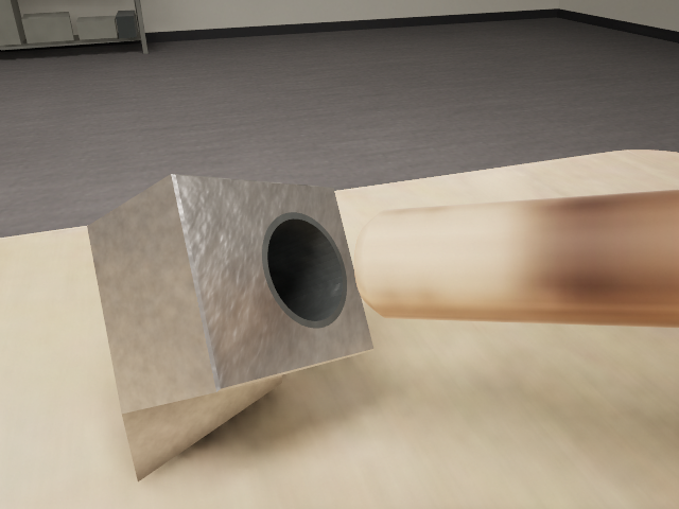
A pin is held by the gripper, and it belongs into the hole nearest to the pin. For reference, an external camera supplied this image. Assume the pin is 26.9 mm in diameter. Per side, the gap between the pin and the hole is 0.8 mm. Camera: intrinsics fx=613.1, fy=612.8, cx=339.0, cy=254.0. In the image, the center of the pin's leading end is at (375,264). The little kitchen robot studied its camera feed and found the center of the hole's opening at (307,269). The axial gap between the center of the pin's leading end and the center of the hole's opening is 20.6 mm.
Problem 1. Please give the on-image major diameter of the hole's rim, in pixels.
106 px
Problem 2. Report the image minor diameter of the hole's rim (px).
69 px
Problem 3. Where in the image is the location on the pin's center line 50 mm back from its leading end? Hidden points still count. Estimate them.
(587,260)
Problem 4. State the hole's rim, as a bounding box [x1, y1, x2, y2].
[267, 218, 342, 321]
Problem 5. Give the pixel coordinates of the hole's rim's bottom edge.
(325,319)
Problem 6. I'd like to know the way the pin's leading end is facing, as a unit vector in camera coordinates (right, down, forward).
[-0.86, 0.02, 0.51]
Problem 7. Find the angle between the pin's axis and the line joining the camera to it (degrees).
62°
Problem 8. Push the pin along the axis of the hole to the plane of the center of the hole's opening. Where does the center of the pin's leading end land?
(316,284)
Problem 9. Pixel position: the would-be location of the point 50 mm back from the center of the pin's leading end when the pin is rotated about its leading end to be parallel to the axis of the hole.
(568,197)
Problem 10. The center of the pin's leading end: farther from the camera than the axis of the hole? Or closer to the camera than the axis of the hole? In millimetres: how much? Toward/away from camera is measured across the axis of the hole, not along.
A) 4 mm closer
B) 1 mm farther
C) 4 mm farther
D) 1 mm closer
B
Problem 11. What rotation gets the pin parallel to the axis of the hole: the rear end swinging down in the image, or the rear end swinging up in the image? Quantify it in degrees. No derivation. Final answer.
Up, 16°
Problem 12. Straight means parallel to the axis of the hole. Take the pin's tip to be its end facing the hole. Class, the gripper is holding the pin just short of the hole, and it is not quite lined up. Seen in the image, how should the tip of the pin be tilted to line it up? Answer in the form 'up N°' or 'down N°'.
down 16°
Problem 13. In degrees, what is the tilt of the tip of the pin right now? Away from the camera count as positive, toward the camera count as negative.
-6°
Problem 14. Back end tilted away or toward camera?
away
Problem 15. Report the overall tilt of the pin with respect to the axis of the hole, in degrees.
17°
